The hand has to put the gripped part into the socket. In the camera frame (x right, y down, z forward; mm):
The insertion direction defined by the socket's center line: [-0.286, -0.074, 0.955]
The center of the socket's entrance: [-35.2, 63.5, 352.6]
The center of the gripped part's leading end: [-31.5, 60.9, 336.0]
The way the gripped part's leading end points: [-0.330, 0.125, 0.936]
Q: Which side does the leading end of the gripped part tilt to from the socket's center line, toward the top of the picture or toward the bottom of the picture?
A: Down

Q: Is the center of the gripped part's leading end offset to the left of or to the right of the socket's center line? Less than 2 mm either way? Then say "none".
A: none

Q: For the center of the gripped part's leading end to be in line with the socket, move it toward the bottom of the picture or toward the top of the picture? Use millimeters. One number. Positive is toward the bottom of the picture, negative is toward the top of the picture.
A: +4

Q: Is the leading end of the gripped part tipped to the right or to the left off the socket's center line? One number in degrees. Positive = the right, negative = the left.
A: -3
